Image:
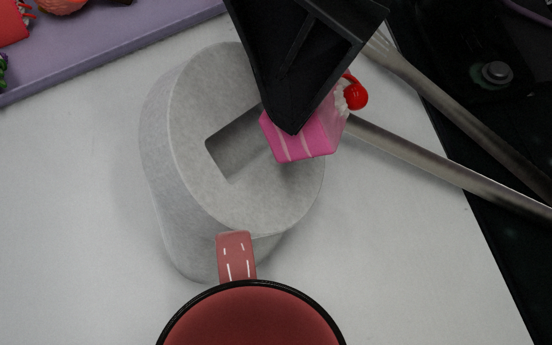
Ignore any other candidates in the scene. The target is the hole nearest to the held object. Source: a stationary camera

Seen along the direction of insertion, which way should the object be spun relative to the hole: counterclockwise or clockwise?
It should be spun clockwise.
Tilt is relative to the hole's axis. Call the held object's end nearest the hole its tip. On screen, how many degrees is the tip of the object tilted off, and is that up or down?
8.0°, up
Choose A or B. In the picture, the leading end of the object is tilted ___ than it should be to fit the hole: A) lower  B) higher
B
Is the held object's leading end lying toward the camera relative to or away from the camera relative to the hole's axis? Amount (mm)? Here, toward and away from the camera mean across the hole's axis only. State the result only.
5.3 mm toward
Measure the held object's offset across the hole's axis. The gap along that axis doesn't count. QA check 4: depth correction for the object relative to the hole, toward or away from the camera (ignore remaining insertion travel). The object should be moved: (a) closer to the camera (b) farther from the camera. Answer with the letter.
b
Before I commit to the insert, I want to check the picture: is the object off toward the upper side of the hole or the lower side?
It's off toward the upper side in the picture.
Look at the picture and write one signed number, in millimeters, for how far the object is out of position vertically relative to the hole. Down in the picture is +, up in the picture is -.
-7.3 mm
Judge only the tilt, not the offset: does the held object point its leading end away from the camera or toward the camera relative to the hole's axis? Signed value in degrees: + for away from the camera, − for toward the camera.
-21.0
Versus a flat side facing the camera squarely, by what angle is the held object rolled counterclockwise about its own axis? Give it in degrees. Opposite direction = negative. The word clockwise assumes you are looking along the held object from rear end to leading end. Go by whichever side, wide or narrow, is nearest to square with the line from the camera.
26.4
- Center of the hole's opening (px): (254, 136)
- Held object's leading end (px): (283, 110)
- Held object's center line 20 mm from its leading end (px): (316, 102)
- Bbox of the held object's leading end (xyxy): [254, 59, 305, 165]
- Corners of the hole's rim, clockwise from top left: (202, 142), (274, 88), (298, 130), (230, 188)
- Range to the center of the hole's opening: 39.0 cm
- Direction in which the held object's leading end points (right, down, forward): [-0.88, 0.18, 0.44]
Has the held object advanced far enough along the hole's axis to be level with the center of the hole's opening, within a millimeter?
No
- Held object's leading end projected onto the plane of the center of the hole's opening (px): (243, 127)
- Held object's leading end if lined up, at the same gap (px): (294, 120)
